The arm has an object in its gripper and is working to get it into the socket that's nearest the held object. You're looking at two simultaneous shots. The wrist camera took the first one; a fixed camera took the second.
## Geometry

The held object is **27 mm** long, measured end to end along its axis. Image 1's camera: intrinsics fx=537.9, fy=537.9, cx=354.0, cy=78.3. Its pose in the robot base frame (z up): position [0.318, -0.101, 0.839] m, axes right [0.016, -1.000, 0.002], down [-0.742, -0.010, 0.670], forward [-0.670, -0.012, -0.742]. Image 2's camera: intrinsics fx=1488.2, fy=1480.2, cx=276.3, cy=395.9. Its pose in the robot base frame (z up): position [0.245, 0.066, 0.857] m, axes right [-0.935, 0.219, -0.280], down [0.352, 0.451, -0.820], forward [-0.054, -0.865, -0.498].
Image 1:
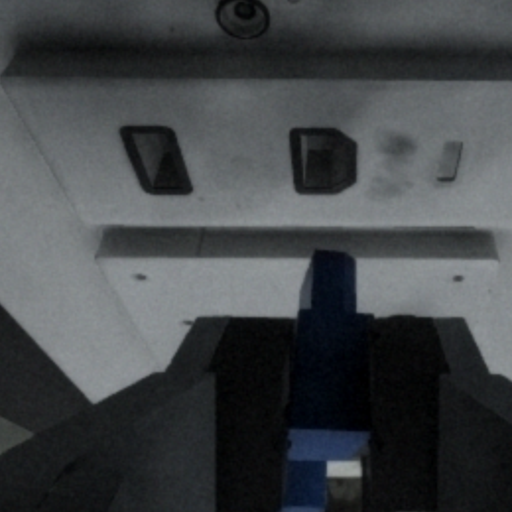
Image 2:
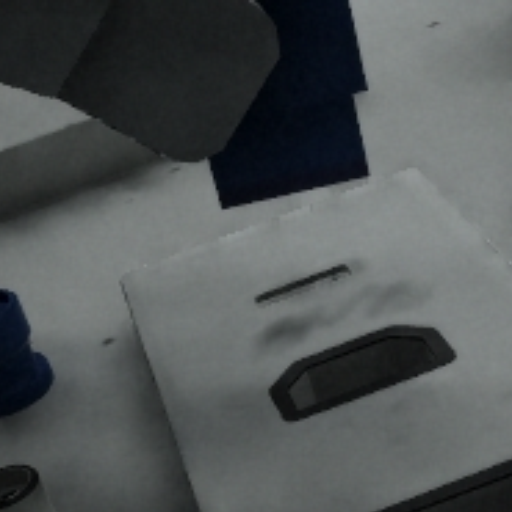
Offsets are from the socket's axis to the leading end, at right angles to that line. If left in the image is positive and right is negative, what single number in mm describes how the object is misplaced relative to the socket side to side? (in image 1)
-1.7 mm
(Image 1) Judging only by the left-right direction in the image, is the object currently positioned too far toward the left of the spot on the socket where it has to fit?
No
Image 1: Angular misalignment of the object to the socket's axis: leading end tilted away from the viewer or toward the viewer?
toward
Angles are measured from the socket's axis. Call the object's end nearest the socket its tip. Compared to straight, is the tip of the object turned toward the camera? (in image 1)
Yes
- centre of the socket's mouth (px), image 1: [324, 163]
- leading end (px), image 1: [327, 273]
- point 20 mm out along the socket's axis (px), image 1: [319, 244]
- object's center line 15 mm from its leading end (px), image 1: [324, 360]
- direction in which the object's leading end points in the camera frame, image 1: [0.00, -0.71, 0.70]
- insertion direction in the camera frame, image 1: [0.00, -0.67, 0.74]
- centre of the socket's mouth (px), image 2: [357, 367]
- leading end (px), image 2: [294, 181]
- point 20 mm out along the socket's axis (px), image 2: [314, 229]
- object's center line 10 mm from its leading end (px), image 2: [275, 102]
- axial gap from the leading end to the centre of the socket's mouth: 26.1 mm
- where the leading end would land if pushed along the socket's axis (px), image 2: [350, 362]
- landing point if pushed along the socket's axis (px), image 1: [331, 162]
